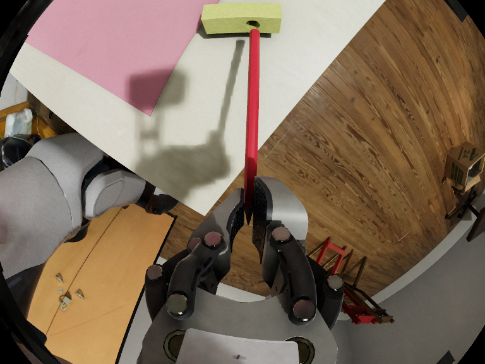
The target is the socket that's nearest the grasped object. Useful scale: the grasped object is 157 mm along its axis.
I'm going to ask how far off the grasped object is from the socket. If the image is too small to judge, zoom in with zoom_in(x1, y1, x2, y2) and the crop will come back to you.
zoom_in(200, 0, 300, 100)
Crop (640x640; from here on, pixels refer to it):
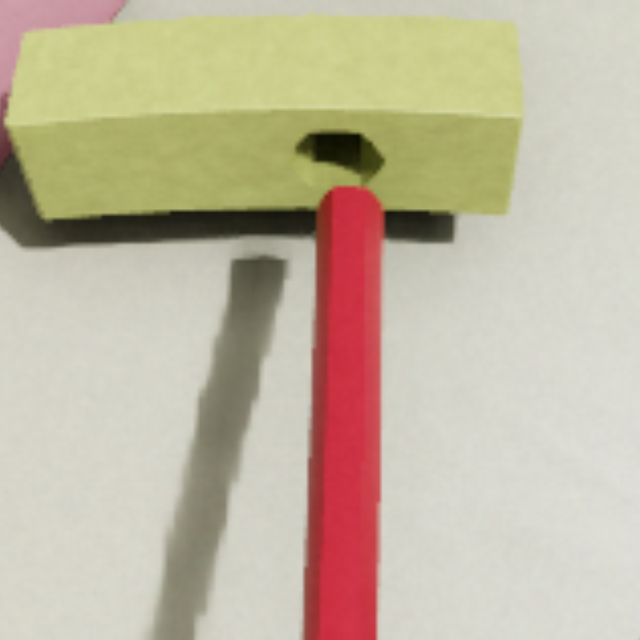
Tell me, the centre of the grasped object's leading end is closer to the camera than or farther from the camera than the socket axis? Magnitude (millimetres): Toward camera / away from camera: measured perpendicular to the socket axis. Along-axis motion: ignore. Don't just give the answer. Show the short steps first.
Leading end at (350, 204), socket at (335, 160)
Gap along the axis ≈ 10.2 mm
Pushed straight in, it lands at (351, 153)
Its miss has a component of 7.7 px closer to the camera
Scale that way ≈ 4.49 px/mm
Offset = 7.7 / 4.49 = 1.7 mm
So: Closer, 1.7 mm
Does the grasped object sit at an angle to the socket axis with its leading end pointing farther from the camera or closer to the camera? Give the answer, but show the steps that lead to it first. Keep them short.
Leading end at (350, 204)
50 mm back along its center line: (343, 509)
If it were straight, that would be at (343, 514)
The difference has a component of 5.2 px closer to the camera
At about 3.65 px/mm, that's 5.2 / 3.65 = 1.4 mm
Its rear end leans asin(1.4 / 50) = 2° that way, so its leading end points farther from the camera
So: Farther
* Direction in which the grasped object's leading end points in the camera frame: [0.04, -1.00, -0.03]
